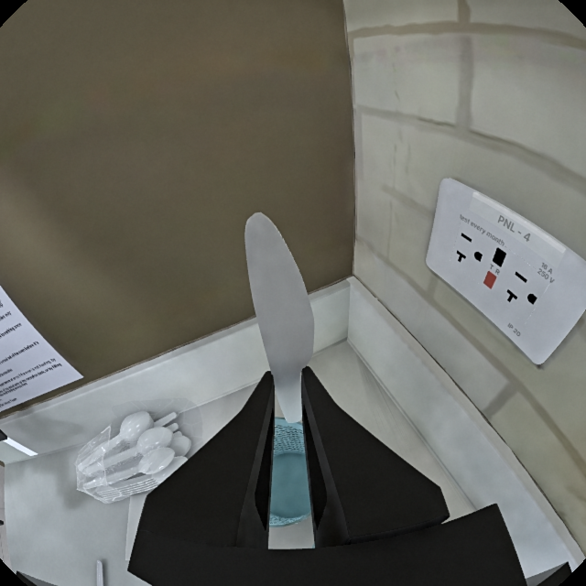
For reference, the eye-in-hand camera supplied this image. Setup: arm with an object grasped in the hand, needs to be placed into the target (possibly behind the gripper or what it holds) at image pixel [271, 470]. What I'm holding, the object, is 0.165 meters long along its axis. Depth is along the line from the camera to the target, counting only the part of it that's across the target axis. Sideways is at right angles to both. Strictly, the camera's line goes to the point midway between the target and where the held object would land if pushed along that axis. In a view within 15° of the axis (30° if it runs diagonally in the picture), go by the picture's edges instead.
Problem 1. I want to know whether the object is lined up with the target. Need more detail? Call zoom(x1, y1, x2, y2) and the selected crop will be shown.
zoom(110, 276, 420, 586)
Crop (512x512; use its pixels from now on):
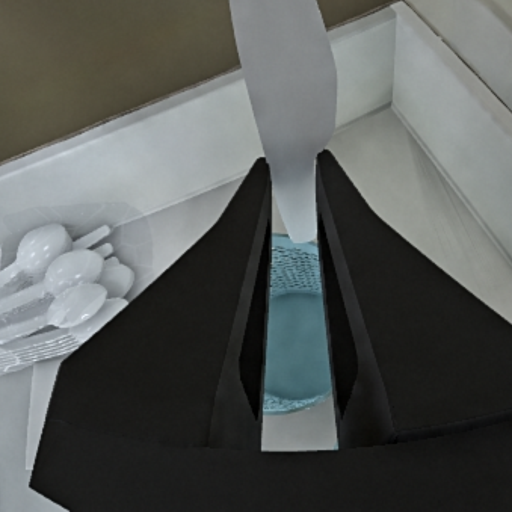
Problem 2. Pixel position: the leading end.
[304, 240]
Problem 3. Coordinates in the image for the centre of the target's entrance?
[267, 321]
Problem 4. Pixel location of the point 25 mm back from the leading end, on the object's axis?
[302, 226]
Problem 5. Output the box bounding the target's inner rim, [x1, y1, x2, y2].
[177, 236, 364, 411]
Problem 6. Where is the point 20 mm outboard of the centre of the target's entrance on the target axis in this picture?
[258, 314]
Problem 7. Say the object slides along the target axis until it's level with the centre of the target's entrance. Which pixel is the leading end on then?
[310, 258]
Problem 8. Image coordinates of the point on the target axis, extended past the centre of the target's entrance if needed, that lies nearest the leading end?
[254, 311]
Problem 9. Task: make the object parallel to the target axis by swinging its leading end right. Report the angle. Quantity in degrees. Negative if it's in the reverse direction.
1
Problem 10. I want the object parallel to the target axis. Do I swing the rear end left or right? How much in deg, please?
1° left
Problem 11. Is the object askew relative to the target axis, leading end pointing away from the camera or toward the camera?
Away
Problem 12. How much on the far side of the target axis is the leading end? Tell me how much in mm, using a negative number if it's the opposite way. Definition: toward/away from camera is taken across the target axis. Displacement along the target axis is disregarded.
16.3
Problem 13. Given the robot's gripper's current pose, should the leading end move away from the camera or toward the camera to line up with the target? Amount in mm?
16.3 mm toward
